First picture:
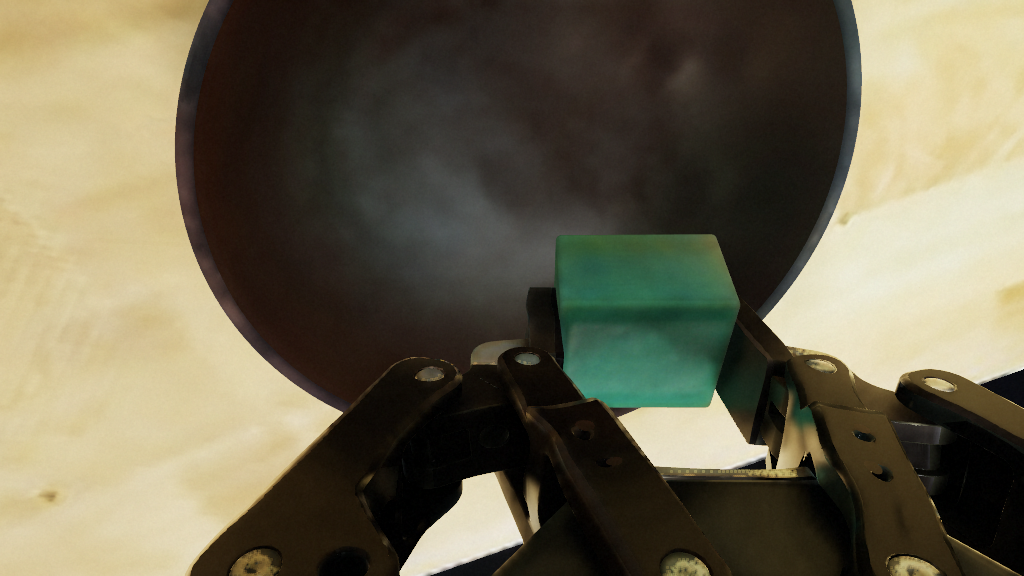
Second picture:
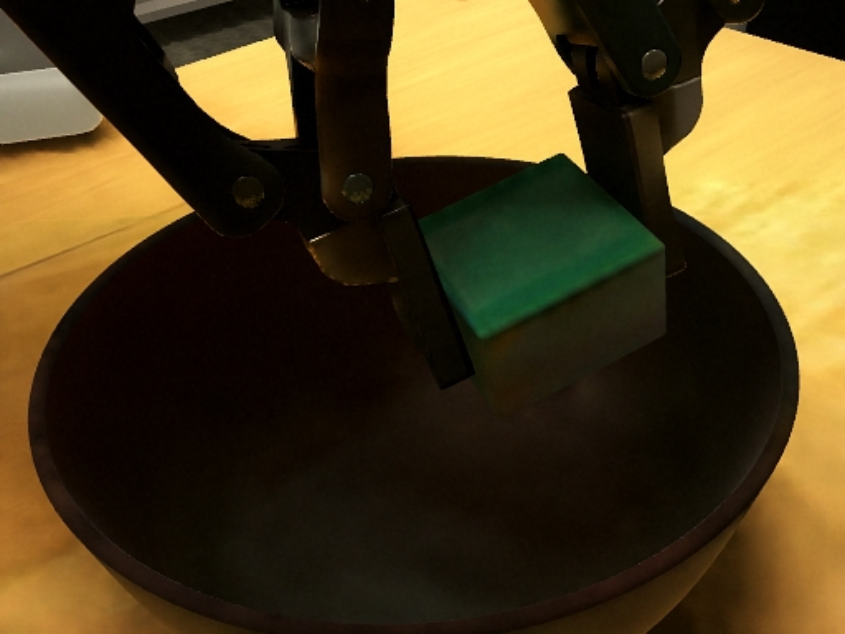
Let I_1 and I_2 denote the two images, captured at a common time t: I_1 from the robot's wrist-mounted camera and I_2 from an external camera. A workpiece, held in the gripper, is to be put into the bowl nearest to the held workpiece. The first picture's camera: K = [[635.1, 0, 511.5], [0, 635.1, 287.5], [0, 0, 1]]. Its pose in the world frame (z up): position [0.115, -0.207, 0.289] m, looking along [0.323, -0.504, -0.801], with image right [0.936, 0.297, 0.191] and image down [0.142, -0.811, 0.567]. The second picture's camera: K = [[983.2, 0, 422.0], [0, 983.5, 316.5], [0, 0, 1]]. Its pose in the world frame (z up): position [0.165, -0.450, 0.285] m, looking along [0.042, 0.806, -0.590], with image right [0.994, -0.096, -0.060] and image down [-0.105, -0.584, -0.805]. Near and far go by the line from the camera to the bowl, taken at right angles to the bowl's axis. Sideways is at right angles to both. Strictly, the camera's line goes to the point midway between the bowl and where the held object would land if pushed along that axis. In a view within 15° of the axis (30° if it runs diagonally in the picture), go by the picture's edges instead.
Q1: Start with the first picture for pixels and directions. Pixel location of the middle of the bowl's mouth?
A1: [546, 210]
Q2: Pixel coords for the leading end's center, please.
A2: [627, 287]
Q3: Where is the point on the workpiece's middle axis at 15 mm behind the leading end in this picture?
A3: [635, 327]
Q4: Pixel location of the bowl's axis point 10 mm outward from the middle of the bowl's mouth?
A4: [555, 230]
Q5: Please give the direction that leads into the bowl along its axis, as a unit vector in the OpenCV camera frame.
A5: [-0.19, -0.57, 0.80]
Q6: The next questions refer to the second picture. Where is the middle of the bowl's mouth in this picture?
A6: [409, 323]
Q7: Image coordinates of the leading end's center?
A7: [539, 323]
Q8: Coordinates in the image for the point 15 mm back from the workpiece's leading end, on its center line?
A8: [530, 274]
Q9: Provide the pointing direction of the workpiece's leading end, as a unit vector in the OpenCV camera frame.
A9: [0.20, 0.67, 0.72]
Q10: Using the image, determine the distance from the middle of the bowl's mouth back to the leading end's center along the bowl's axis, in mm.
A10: 6.9
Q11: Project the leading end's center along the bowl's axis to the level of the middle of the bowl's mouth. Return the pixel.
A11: [538, 349]
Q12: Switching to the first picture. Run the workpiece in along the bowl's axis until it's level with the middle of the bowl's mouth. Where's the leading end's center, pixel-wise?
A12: [619, 273]
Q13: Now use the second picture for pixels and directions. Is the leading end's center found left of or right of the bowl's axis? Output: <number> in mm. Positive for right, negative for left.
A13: 28.5
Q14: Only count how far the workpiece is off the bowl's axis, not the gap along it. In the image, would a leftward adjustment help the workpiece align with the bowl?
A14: Yes
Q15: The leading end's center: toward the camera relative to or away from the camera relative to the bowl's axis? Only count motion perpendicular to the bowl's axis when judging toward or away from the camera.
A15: toward
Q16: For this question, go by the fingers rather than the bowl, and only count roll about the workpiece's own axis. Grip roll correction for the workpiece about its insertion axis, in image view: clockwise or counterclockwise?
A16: clockwise
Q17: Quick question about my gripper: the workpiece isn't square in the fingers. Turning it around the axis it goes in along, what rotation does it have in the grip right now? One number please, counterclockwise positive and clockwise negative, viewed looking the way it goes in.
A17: 2°
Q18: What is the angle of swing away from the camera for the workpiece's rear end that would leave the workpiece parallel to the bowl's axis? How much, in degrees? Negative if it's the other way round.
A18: 11
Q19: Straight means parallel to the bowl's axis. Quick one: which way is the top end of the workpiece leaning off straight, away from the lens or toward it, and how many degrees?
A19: Toward the lens, 11°
